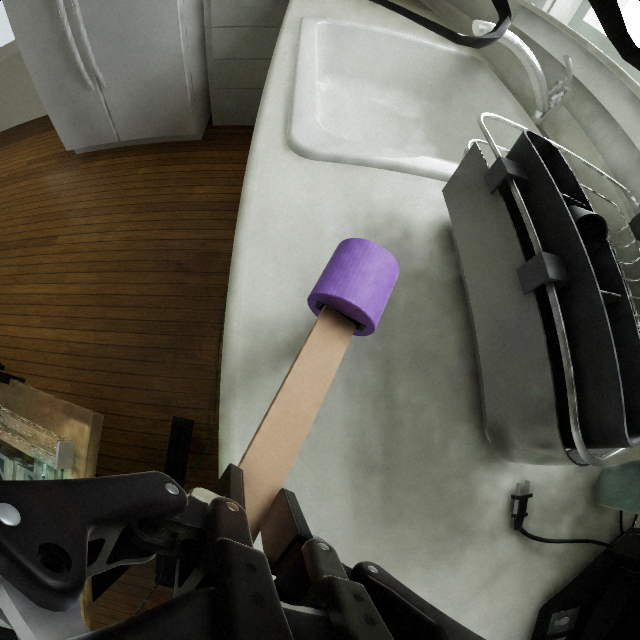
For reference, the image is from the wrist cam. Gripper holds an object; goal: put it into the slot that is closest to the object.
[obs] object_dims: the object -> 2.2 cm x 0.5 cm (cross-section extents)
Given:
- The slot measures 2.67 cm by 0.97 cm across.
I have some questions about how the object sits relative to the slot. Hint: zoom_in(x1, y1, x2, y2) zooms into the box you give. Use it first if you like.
zoom_in(220, 220, 420, 420)
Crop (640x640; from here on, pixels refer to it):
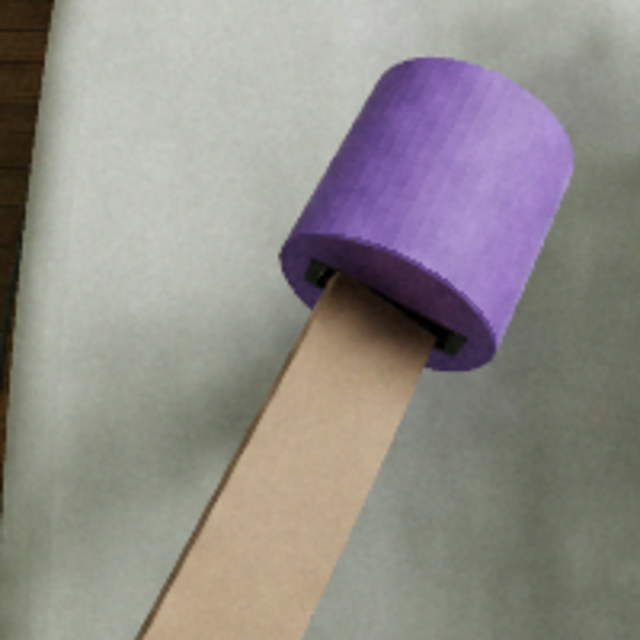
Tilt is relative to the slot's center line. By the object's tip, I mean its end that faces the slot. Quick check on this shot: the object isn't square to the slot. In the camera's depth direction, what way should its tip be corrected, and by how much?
Toward the camera, 12°
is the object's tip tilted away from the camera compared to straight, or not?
yes
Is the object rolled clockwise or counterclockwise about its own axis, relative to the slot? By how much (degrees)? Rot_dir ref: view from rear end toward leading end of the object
Clockwise, 14 degrees
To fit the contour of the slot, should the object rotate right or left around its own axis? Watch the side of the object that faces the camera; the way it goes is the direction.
Left
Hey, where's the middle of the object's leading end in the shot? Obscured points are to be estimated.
(383, 308)
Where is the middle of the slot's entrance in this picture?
(384, 308)
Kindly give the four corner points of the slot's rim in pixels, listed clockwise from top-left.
(324, 264), (455, 333), (441, 350), (316, 284)
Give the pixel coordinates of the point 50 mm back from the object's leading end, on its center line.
(267, 543)
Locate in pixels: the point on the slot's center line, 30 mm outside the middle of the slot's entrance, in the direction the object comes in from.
(312, 449)
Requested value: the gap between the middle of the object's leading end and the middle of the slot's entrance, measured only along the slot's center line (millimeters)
1 mm
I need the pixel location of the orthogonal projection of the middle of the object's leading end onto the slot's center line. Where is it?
(381, 314)
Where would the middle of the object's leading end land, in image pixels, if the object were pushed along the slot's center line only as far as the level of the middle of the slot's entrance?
(386, 302)
